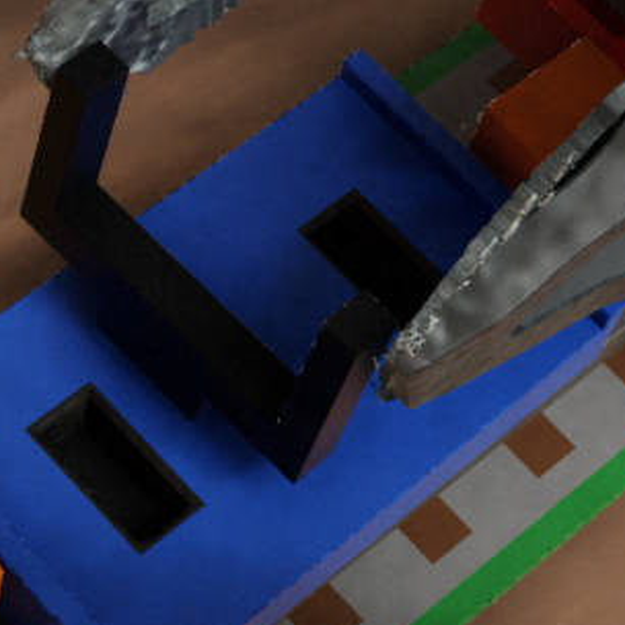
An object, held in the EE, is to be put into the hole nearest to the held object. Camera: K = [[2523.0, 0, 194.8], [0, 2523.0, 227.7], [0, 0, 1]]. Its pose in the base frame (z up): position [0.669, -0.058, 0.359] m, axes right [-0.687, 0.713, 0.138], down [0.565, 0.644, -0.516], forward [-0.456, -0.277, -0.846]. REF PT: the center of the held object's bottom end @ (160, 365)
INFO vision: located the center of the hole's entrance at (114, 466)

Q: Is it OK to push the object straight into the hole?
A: No. Tilt the object's rear end 3° left and 3° toward the camera, pivoting on its lower end. Twist it 2° clockwise, as seen from its rear end. Move the object 2.6 mm left and 16.1 mm toward the camera. Then guide it straight in.

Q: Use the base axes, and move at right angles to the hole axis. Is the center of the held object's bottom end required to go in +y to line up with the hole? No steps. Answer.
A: yes

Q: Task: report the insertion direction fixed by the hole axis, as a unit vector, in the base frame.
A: [0.00, 0.00, -1.00]

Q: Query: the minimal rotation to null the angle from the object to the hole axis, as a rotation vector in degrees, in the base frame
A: [1, 4, 0]

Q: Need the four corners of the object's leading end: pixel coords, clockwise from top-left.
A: (94, 332), (131, 304), (227, 398), (190, 427)

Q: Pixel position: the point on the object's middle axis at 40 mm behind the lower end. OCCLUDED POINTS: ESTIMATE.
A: (219, 205)

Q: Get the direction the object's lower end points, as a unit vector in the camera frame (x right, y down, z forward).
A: [-0.20, 0.55, 0.81]

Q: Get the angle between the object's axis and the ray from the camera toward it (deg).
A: 32°

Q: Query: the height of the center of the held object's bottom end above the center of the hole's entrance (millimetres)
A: 1.7 mm

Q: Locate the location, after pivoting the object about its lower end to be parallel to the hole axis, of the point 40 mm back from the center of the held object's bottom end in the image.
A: (200, 215)

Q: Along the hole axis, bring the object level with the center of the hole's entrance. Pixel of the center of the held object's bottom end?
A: (159, 371)
